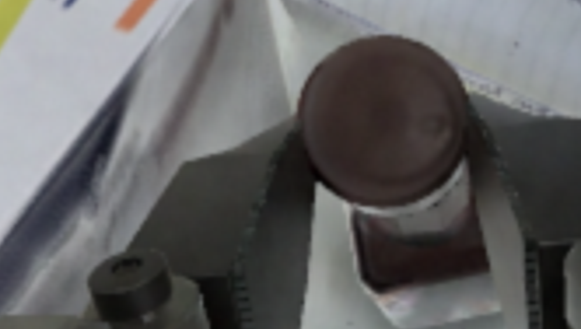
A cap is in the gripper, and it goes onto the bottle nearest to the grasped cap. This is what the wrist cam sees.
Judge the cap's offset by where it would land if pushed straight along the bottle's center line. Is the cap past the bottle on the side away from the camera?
No
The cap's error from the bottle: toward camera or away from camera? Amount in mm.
Toward camera, 5.5 mm.
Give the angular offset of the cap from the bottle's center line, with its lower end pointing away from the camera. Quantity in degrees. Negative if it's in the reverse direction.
15
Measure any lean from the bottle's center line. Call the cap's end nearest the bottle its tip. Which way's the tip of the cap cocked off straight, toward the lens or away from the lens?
Away
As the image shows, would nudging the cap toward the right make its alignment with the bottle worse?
No
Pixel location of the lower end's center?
(389, 136)
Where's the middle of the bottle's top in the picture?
(415, 167)
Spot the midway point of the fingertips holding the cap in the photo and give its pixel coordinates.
(386, 116)
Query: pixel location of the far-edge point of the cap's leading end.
(369, 64)
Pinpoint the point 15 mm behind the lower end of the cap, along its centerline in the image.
(383, 116)
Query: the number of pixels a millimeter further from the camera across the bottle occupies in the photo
4.3
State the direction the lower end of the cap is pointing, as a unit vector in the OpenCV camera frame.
[0.13, 0.25, 0.96]
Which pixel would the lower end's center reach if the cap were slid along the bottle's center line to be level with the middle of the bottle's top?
(408, 194)
